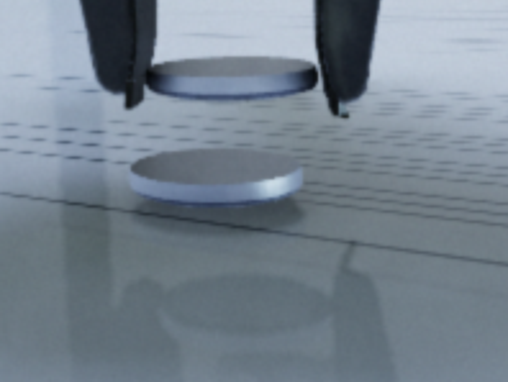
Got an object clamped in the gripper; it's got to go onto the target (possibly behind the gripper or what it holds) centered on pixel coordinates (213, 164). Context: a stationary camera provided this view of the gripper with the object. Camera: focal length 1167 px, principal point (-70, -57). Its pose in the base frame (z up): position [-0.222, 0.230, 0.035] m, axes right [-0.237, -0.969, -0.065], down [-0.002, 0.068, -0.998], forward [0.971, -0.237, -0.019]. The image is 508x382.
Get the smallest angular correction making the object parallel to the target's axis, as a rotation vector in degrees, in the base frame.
[-1, -1, 0]

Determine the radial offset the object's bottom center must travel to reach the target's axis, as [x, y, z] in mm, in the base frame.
[-0.5, 3.1, 0.0]

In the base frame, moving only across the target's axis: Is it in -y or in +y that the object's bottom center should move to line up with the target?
+y

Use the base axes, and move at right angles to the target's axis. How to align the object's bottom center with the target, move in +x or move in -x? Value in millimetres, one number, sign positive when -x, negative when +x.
0.5

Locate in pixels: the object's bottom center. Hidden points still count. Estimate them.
(231, 92)

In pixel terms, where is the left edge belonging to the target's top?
(128, 165)

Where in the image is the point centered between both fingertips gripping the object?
(232, 90)

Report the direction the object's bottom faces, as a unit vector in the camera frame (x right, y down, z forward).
[0.05, 1.00, 0.01]

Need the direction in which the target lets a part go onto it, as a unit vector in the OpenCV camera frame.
[0.07, 1.00, 0.02]

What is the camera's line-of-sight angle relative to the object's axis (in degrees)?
82

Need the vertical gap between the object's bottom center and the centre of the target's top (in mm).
8.3

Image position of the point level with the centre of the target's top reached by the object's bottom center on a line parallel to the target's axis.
(235, 160)
